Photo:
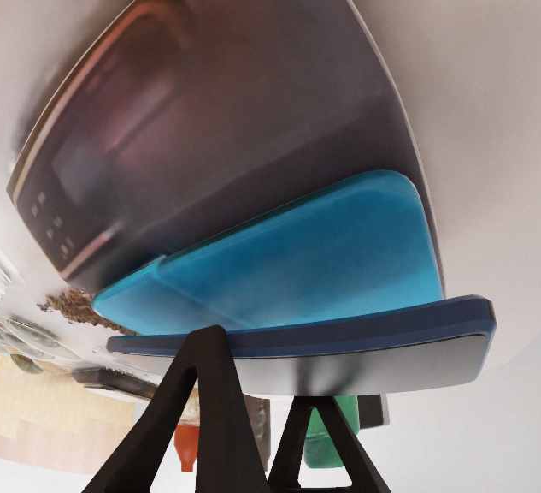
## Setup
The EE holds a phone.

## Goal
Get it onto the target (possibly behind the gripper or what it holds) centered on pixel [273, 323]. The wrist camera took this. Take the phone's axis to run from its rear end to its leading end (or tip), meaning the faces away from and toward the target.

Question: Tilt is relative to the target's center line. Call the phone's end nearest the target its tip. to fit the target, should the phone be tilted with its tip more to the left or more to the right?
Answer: left

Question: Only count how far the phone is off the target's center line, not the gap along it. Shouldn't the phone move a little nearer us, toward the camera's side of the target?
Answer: No

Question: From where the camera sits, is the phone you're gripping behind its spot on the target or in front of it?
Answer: In front

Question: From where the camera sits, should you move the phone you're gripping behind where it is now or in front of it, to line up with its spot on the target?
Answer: Behind

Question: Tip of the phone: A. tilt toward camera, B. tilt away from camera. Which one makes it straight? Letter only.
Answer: B
